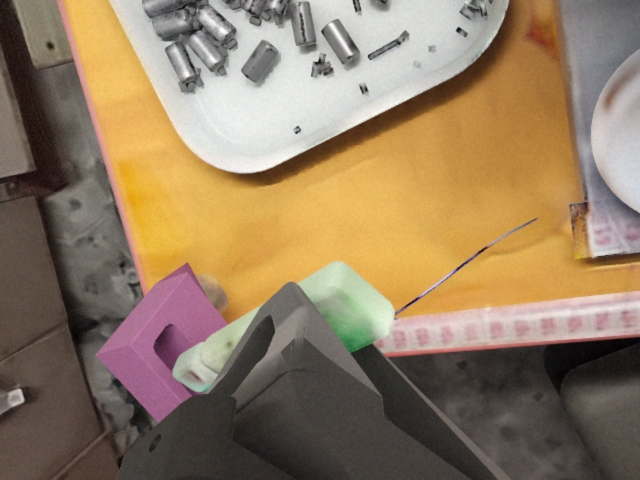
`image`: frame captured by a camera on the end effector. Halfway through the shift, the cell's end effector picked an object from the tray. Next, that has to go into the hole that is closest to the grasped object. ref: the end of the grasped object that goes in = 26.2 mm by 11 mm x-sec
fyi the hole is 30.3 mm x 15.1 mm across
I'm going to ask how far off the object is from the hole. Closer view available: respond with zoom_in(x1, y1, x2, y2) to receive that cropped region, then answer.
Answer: zoom_in(0, 90, 390, 480)
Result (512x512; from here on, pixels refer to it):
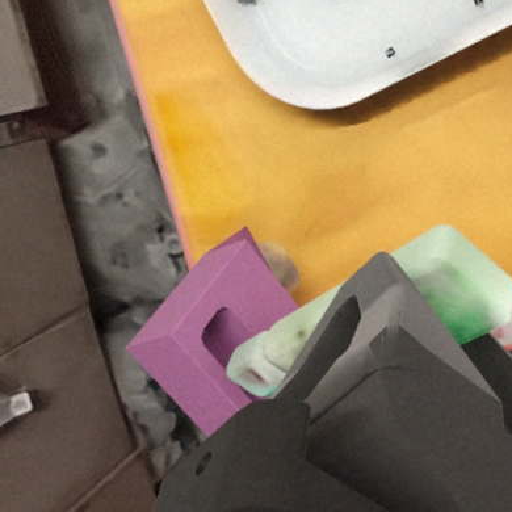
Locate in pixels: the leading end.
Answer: (262, 384)
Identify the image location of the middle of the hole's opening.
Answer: (243, 357)
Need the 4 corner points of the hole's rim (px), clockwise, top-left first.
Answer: (224, 301), (285, 374), (262, 413), (196, 338)
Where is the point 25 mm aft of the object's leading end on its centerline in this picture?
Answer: (316, 355)
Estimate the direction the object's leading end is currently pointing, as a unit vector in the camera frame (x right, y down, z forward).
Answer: [-0.69, 0.44, 0.58]
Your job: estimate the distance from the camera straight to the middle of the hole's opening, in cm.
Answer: 23.3 cm
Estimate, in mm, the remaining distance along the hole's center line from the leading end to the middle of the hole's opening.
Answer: 6.7 mm
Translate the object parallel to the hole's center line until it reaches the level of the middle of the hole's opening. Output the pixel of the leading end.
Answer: (246, 388)
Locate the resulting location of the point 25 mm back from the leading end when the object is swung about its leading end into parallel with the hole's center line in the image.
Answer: (328, 370)
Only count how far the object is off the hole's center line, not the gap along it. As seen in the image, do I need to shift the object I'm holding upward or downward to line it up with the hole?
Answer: upward
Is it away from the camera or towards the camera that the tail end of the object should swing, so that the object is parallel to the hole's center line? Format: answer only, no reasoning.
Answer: away
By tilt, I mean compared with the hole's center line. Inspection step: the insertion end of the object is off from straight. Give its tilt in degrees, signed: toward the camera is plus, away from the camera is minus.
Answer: -6°
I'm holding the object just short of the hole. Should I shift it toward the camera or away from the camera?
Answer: I should shift it away from the camera.
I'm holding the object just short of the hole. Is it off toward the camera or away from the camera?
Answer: It's off toward the camera.
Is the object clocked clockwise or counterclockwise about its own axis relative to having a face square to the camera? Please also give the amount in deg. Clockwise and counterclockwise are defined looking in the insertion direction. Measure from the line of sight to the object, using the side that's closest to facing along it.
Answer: 35 degrees counterclockwise
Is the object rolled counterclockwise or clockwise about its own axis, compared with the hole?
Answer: counterclockwise
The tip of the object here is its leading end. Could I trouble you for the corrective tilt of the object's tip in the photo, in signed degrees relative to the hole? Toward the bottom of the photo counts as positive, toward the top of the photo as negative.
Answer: -10°
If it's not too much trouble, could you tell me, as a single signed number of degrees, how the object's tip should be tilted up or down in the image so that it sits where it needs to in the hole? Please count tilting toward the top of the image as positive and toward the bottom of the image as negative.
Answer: +10°
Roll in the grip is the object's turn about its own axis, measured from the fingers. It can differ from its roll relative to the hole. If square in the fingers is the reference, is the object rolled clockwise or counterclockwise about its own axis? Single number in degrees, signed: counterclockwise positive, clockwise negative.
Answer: 0
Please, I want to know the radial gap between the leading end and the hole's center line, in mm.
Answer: 8.8
